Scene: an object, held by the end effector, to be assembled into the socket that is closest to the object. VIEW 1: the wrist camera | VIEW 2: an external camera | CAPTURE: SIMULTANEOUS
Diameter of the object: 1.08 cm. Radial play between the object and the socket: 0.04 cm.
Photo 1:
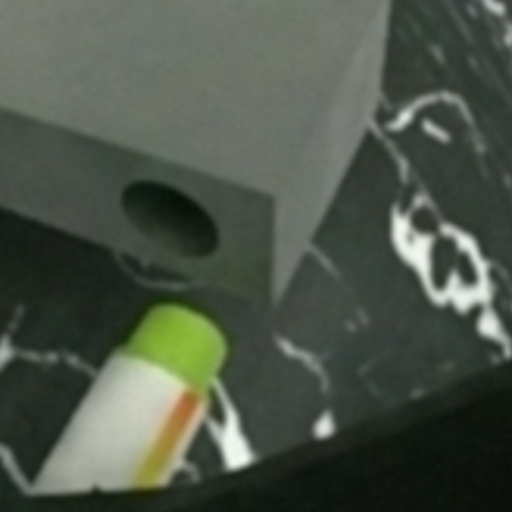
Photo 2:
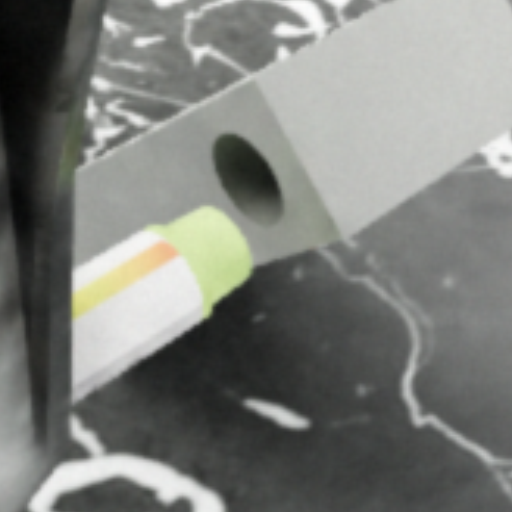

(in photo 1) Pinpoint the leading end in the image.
x=188, y=331

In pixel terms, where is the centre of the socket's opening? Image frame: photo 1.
x=169, y=220

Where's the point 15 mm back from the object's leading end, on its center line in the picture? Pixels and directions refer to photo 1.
x=119, y=452

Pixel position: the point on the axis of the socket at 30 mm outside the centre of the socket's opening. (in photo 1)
x=21, y=455

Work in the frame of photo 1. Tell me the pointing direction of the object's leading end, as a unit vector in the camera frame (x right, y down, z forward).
[0.45, -0.74, 0.50]

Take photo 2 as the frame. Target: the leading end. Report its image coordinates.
x=225, y=242

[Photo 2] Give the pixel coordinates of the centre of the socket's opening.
x=247, y=180

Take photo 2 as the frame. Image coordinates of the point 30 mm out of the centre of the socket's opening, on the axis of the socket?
x=15, y=319

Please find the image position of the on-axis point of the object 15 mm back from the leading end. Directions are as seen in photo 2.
x=107, y=315

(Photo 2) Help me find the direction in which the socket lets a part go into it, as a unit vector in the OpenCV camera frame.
[0.66, -0.44, 0.61]

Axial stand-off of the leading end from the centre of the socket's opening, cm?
0.95 cm

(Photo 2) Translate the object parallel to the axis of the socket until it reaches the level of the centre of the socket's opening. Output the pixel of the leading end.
x=293, y=200

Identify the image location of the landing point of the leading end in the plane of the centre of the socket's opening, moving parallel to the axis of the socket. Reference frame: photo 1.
x=227, y=262

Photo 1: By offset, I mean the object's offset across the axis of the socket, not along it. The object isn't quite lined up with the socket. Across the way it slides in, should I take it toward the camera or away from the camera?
toward

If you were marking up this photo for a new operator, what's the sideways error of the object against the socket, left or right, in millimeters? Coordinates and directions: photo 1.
Right, 7.6 mm

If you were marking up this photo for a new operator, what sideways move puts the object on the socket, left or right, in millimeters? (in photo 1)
Left, 7.6 mm

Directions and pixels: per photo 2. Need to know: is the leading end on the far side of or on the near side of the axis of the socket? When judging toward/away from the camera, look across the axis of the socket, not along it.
Near side

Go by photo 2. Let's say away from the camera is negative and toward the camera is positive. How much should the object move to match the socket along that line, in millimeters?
-6.3 mm
